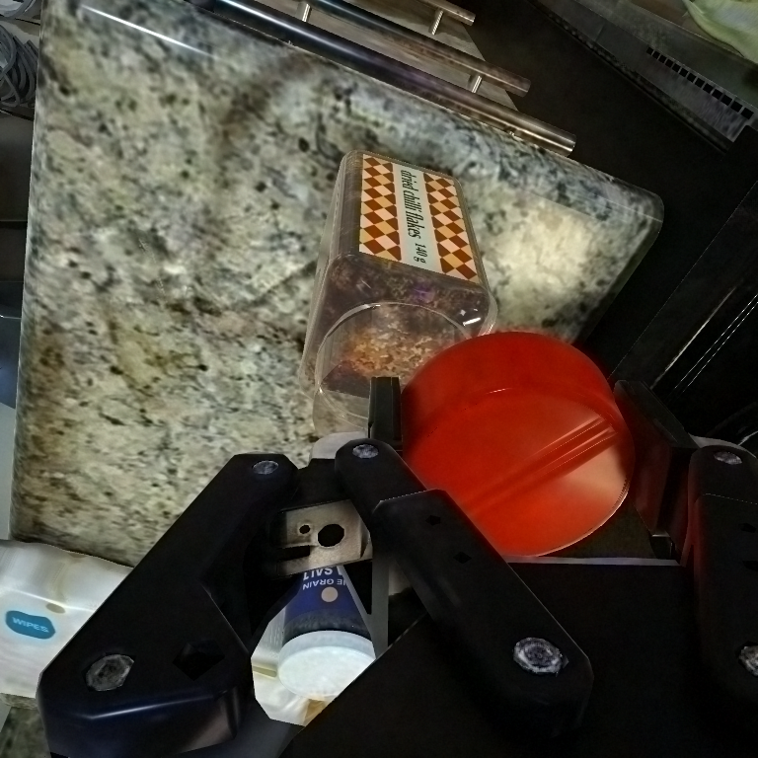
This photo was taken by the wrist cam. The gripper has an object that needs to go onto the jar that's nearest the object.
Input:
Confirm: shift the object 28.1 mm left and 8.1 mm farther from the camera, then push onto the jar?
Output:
Not yet. Tilt the object's back end 5° farther from the camera, pivoting on its leading end. Then make that move, and guide it straight on.
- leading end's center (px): (501,426)
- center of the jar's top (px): (397,415)
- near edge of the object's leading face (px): (493,331)
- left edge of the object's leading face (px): (393,440)
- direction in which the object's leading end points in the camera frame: [0.01, -0.54, 0.84]
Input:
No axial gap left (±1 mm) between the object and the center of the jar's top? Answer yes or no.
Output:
no
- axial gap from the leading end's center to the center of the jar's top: 19.3 mm
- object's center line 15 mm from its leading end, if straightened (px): (511,467)
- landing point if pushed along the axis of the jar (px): (490,381)
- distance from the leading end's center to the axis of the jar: 29.3 mm
